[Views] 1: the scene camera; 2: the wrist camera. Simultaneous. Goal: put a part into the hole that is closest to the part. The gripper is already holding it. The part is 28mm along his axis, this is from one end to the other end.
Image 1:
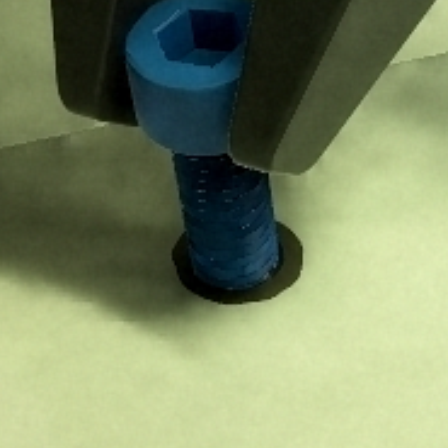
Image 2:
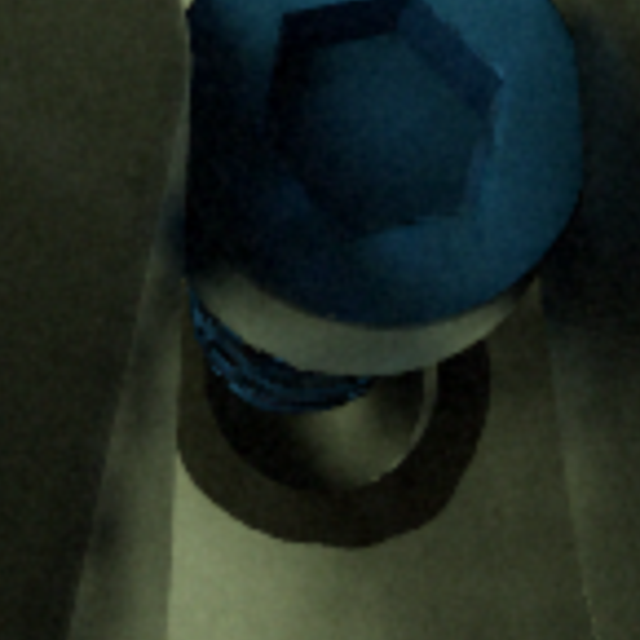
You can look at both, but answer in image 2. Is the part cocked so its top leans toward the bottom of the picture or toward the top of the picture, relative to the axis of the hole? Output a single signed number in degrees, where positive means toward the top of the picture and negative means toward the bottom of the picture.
8
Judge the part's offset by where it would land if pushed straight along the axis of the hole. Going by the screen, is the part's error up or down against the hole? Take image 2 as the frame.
The error is up on the screen.
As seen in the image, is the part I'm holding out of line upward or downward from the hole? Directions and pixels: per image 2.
upward
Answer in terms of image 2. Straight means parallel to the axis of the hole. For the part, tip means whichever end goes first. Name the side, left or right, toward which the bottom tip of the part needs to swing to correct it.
right
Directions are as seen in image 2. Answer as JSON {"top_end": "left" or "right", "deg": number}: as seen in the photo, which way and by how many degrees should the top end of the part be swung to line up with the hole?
{"top_end": "left", "deg": 4}
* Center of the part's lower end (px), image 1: (235, 259)
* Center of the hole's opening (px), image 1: (238, 256)
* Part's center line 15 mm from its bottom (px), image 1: (217, 147)
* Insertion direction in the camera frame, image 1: [-0.09, 0.82, 0.56]
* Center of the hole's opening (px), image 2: (320, 370)
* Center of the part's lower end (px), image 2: (297, 301)
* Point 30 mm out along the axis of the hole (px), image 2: (352, 325)
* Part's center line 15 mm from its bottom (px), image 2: (336, 209)
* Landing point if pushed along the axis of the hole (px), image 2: (295, 304)
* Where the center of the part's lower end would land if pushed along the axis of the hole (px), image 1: (235, 274)
